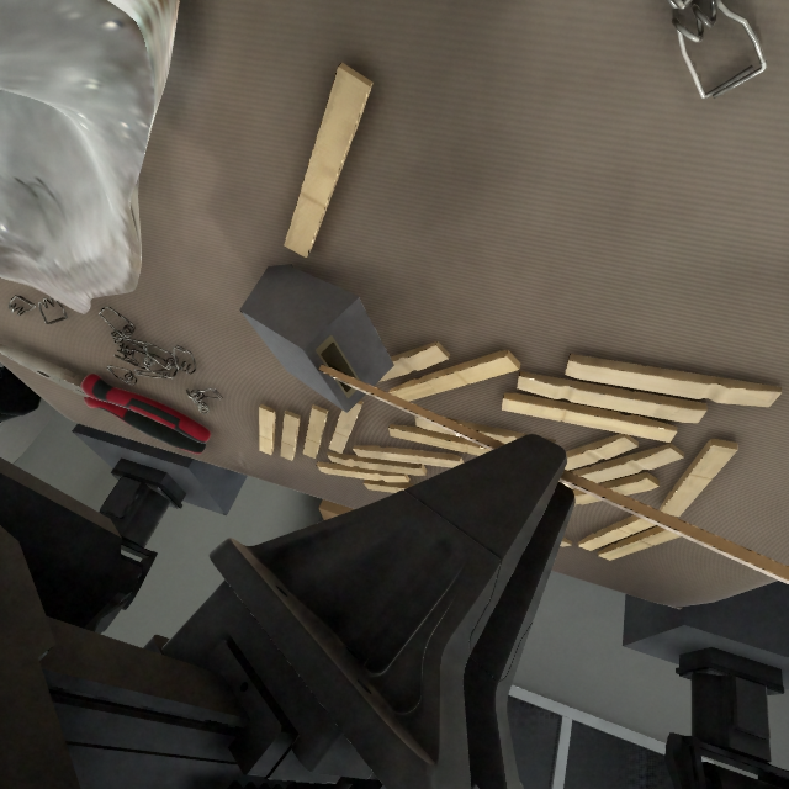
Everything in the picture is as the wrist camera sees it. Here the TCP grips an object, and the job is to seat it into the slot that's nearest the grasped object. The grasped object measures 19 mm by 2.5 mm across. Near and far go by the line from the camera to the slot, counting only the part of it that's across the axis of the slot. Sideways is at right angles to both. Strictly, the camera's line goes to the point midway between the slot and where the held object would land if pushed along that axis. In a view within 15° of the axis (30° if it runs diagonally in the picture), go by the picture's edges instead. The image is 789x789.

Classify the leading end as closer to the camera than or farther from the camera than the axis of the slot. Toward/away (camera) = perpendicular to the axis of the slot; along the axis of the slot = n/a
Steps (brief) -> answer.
Leading end at (336, 375), slot at (340, 368)
Gap along the axis ≈ 3.5 mm
Pushed straight in, it lands at (331, 372)
Its miss has a component of 5.6 px closer to the camera
Scale that way ≈ 1.97 px/mm
Offset = 5.6 / 1.97 = 2.8 mm
=> Closer
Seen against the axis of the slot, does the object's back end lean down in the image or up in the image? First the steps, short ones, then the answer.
Leading end at (336, 375)
50 mm back along its center line: (444, 423)
If it were straight, that would be at (433, 437)
The difference has a component of 17.3 px up in the image
At about 3.29 px/mm, that's 17.3 / 3.29 = 5.3 mm
Its back end leans asin(5.3 / 50) = 6° that way, so its leading end points down in the image
=> Up
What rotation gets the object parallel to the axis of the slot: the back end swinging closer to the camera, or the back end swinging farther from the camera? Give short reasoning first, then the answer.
Leading end at (336, 375)
50 mm back along its center line: (444, 423)
If it were straight, that would be at (433, 437)
The difference has a component of 2.9 px farther from the camera
At about 1.82 px/mm, that's 2.9 / 1.82 = 1.6 mm
Its back end leans asin(1.6 / 50) = 2° that way, so its leading end points closer to the camera
=> Closer
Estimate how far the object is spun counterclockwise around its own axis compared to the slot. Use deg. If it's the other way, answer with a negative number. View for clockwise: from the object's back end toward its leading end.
21
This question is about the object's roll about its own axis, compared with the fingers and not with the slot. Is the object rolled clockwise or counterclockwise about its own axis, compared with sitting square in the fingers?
Counterclockwise
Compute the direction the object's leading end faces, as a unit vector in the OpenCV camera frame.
[-0.73, -0.31, 0.61]
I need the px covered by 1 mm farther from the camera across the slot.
1.9
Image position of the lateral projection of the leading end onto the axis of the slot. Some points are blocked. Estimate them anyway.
(345, 371)
